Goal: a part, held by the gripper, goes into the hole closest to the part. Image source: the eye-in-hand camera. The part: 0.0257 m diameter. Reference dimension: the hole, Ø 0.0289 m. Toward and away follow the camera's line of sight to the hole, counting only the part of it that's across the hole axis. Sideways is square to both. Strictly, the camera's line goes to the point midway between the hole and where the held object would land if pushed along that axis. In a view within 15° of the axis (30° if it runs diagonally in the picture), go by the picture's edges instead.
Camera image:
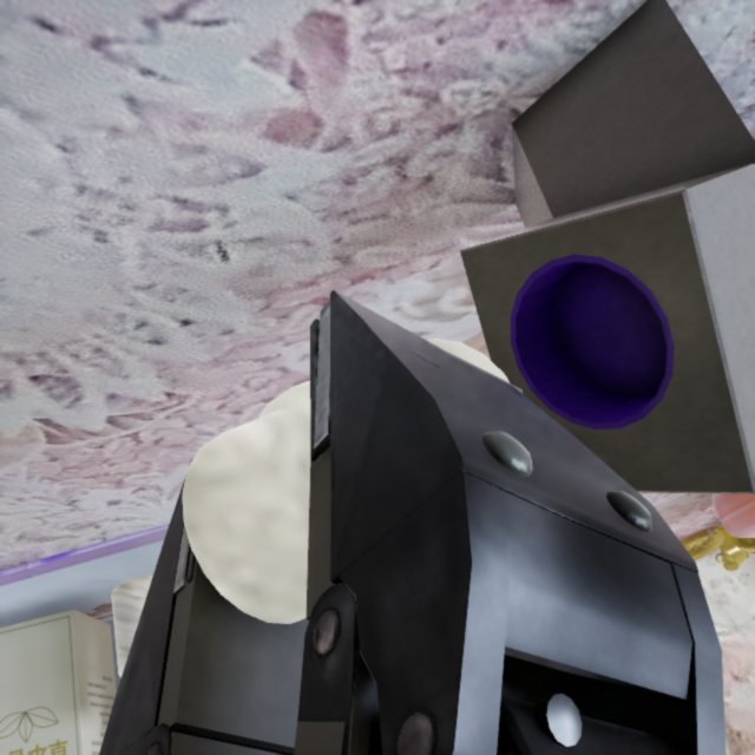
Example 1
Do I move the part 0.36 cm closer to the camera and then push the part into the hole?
No. Tilt the part's back end 11 degrees farther from the camera, pivoting on its leading end. Then make that move, and push it straight in.
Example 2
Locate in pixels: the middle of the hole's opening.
(586, 344)
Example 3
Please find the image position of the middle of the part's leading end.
(449, 421)
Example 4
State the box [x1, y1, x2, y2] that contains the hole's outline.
[515, 262, 666, 423]
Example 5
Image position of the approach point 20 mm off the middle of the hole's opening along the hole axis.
(521, 380)
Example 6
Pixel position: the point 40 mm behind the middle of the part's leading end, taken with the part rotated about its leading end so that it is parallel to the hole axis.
(237, 541)
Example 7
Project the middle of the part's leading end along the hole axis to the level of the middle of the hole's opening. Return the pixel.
(571, 352)
